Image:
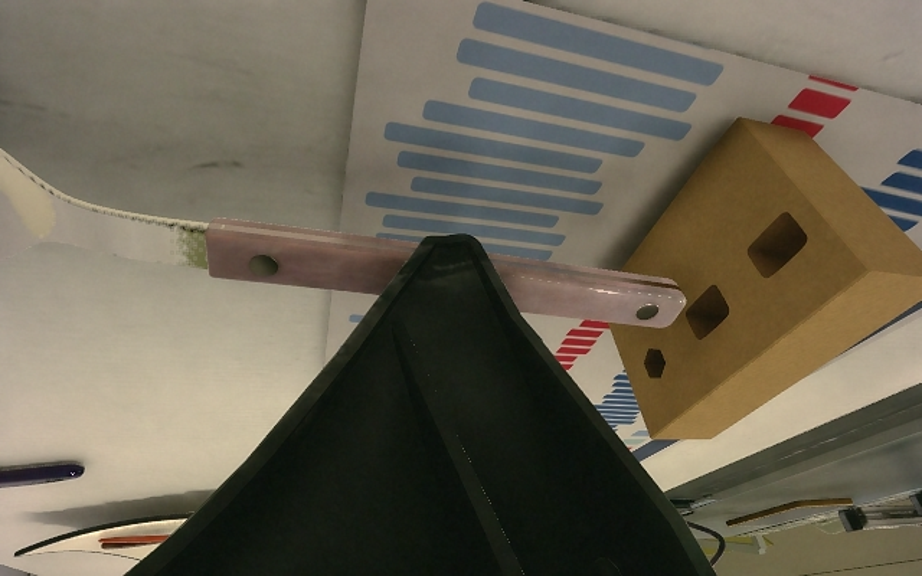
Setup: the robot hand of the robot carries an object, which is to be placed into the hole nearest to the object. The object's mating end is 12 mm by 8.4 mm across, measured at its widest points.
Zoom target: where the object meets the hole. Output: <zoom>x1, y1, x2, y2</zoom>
<zoom>480, 170, 790, 480</zoom>
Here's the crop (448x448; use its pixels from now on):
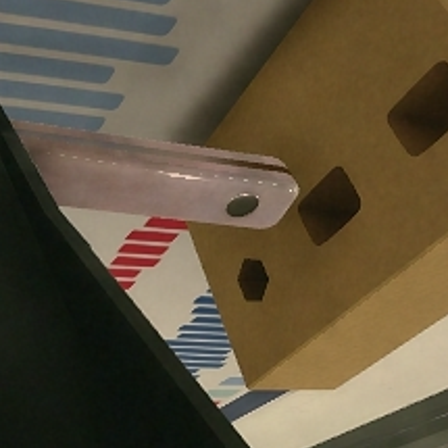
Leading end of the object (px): [287, 196]
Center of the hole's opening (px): [328, 206]
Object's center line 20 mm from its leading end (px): [189, 183]
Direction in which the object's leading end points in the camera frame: [0.97, 0.12, 0.23]
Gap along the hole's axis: 10.4 mm
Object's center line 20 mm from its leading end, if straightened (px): [191, 187]
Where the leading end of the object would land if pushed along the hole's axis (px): [334, 200]
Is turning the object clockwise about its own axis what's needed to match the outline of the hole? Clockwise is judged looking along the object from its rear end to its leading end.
Yes
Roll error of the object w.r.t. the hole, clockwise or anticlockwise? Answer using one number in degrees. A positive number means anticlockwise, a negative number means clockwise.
8
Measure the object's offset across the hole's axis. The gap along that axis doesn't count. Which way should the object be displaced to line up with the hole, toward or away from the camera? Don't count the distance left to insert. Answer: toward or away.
away
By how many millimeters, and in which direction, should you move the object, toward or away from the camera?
1.4 mm away from the camera
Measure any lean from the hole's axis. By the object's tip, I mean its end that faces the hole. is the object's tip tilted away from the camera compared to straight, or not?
no
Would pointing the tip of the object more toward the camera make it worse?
Yes
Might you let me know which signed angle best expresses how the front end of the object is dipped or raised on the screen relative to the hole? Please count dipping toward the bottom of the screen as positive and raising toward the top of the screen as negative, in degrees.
+2°
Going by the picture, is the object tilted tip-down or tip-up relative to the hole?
tip-down
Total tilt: 3°
